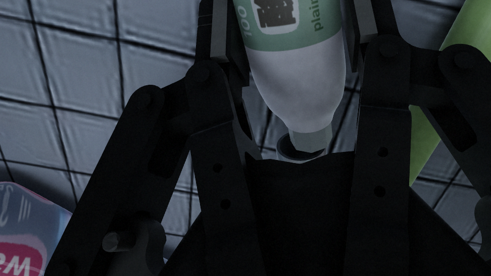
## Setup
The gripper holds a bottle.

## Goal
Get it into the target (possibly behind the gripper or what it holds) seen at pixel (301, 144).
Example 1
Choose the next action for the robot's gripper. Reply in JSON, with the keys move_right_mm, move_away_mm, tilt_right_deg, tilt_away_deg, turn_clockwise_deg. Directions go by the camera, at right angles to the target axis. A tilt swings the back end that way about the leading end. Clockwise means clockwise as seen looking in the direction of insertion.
{"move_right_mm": -5.2, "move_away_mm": 2.6, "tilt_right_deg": 5, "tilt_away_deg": 2, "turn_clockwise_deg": 0}
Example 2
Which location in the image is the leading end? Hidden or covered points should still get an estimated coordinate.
(311, 139)
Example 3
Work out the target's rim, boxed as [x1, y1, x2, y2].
[279, 132, 322, 158]
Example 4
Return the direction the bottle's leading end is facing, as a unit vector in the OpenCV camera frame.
[0.18, 0.83, 0.54]
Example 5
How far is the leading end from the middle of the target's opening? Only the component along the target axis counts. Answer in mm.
5.1 mm
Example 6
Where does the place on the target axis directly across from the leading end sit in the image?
(300, 136)
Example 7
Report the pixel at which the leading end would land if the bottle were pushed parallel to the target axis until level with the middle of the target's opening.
(311, 147)
